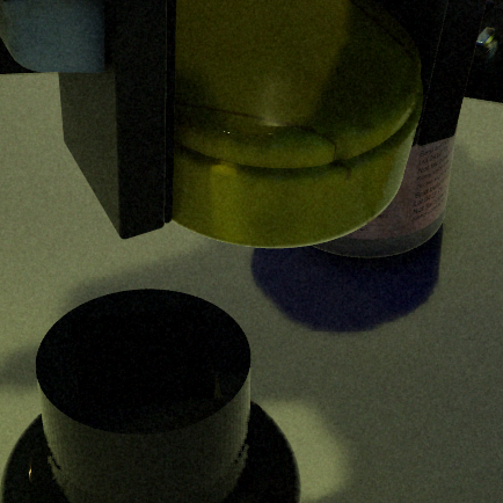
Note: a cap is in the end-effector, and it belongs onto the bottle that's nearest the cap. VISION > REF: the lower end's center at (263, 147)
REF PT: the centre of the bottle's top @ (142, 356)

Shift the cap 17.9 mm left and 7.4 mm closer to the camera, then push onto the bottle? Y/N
No. Tilt the cap's top 3° left and 9° farther from the camera, pivoting on its lower end. Then make that move, and push it straight on.

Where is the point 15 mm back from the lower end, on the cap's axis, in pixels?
(271, 59)

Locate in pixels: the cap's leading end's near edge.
(269, 248)

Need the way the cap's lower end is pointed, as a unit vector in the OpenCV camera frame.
[-0.05, 0.70, 0.72]

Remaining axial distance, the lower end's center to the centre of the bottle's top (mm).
32.2 mm

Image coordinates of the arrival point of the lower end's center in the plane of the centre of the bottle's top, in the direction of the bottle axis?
(258, 322)

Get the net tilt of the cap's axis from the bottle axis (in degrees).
9°
